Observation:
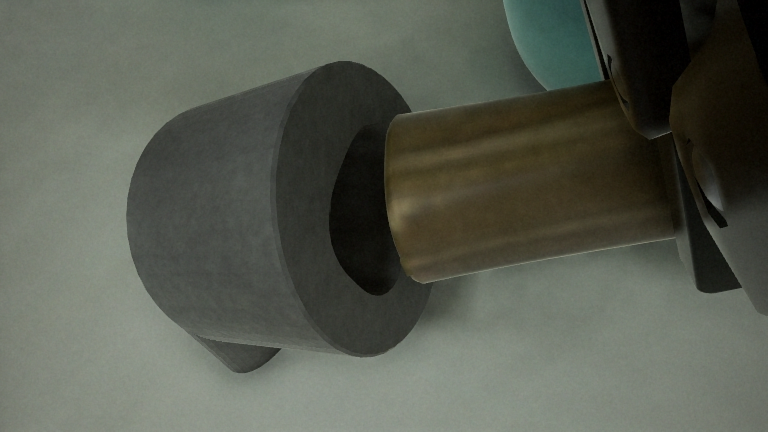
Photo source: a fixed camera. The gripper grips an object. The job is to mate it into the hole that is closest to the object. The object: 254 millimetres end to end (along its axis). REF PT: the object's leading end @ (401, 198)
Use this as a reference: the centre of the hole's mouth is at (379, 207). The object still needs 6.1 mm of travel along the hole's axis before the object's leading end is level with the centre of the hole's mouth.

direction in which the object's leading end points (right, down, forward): [-0.95, 0.17, 0.25]
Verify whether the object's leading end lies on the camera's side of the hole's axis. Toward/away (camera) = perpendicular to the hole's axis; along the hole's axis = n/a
yes
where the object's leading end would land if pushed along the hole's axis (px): (376, 201)
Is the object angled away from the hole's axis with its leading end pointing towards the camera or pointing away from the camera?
towards
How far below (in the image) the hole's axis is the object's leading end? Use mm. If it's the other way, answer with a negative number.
-1.4
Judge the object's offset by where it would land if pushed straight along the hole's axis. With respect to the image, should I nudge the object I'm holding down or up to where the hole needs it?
down
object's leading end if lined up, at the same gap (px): (405, 205)
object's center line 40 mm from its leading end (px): (617, 158)
